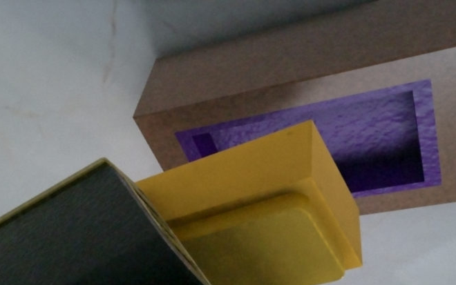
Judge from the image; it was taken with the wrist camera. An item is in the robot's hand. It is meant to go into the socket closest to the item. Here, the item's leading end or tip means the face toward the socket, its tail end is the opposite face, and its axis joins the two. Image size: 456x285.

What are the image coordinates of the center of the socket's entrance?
[308, 159]
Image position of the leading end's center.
[223, 202]
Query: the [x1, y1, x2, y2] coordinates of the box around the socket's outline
[191, 90, 424, 212]
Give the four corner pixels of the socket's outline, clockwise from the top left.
[191, 136], [412, 90], [424, 181], [228, 212]
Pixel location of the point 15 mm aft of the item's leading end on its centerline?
[216, 245]
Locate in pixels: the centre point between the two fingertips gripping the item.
[152, 230]
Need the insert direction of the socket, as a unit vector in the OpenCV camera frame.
[0.12, -0.73, 0.67]
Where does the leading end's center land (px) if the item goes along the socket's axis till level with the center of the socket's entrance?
[238, 123]
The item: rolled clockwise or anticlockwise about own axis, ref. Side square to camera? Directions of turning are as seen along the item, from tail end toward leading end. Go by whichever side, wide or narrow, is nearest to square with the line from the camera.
anticlockwise
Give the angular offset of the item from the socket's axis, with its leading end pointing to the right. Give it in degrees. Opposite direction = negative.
-1
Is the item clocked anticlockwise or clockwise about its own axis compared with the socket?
anticlockwise
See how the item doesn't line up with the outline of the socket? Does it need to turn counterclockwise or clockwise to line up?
clockwise
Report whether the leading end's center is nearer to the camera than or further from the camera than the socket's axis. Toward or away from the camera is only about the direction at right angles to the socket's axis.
nearer
